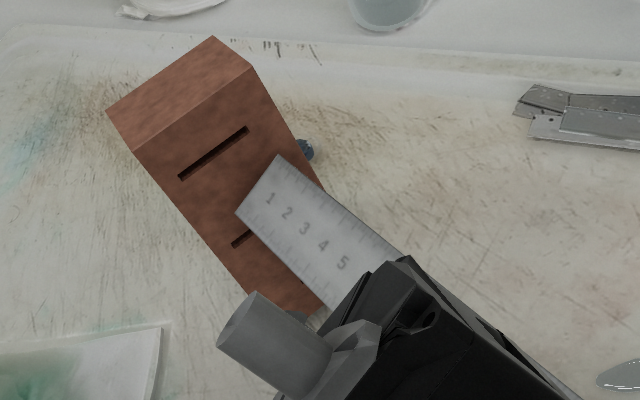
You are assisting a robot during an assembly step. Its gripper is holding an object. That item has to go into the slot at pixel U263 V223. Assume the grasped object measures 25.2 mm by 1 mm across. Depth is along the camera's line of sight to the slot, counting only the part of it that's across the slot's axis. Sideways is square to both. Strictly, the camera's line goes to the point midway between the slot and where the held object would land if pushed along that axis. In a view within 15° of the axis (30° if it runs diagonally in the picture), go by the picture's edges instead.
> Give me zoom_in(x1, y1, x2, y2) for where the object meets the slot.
zoom_in(150, 60, 430, 340)
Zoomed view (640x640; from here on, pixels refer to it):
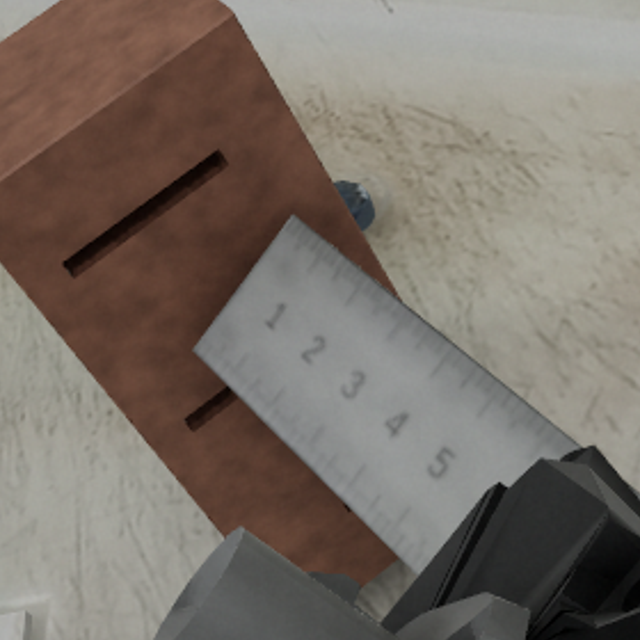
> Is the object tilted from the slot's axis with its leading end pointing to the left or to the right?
Left
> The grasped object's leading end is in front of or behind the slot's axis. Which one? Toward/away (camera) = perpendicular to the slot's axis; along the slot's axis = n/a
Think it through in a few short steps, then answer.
Leading end at (244, 283), slot at (258, 372)
Gap along the axis ≈ 3.2 mm
Pushed straight in, it lands at (235, 274)
Its miss has a component of 89.4 px toward the viewer
Scale that way ≈ 5.22 px/mm
Offset = 89.4 / 5.22 = 17.1 mm
So: In front
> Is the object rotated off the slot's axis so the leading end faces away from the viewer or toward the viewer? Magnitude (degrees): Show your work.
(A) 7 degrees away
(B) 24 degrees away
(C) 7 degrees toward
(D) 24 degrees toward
If it were straight, the object would be seen about 36° from end-on
It's seen about 43° from end-on
Its tail end leans 43 - 36 = 7° away from the viewer, so its leading end points toward the viewer
So: C
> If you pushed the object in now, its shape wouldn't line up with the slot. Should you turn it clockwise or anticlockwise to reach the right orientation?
Turn it clockwise.
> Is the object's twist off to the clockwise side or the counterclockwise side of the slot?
counterclockwise
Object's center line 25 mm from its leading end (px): (336, 366)
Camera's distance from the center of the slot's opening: 24.1 cm
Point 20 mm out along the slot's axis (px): (313, 437)
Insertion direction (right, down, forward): [-0.47, -0.45, 0.76]
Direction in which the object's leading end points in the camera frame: [-0.57, -0.47, 0.67]
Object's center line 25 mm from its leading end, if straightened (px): (317, 362)
